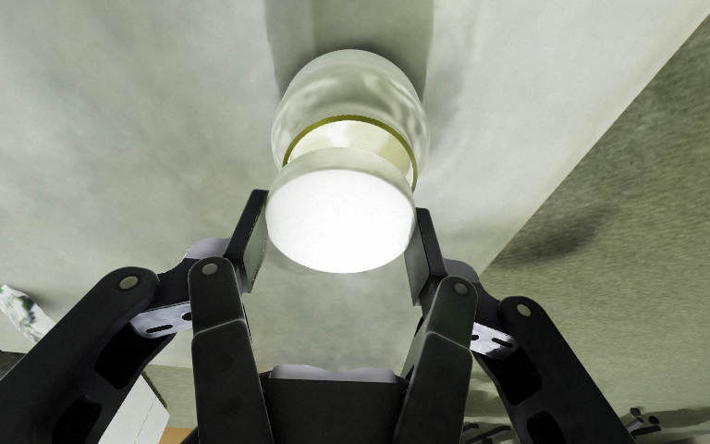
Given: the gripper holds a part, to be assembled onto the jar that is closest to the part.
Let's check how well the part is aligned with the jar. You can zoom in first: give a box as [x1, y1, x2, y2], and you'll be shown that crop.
[200, 50, 500, 350]
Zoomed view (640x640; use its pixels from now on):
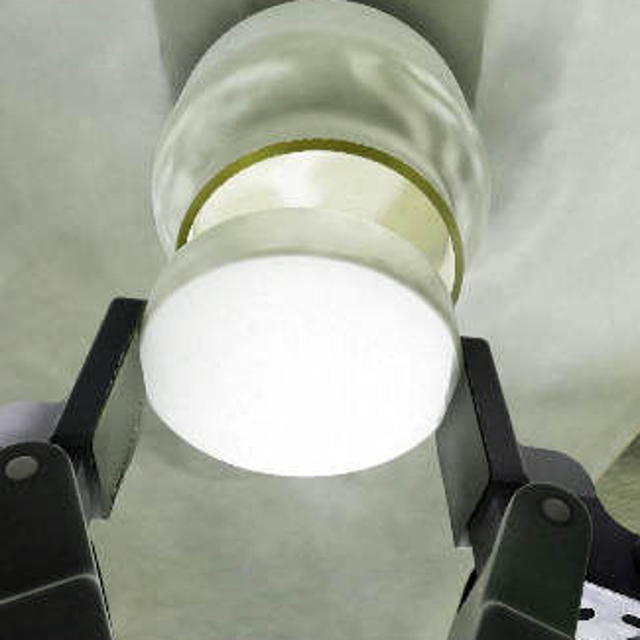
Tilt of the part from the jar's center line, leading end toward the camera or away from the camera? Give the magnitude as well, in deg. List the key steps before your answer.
If it were straight, the part would be seen about 40° from end-on
It's seen about 43° from end-on
Its back end leans 43 - 40 = 3° away from the camera, so its leading end points toward the camera
=> toward, 3 deg
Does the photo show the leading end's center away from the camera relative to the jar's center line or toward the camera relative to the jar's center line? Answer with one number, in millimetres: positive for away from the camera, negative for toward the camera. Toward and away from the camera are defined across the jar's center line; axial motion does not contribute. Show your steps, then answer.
Leading end at (302, 341), jar at (319, 283)
Gap along the axis ≈ 5.6 mm
Pushed straight on, it lands at (303, 324)
Its miss has a component of 41.6 px away from the camera
Scale that way ≈ 3.82 px/mm
Offset = 41.6 / 3.82 = 10.9 mm
=> 10.9
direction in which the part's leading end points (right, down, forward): [0.01, -0.72, 0.70]
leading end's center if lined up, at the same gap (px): (319, 299)
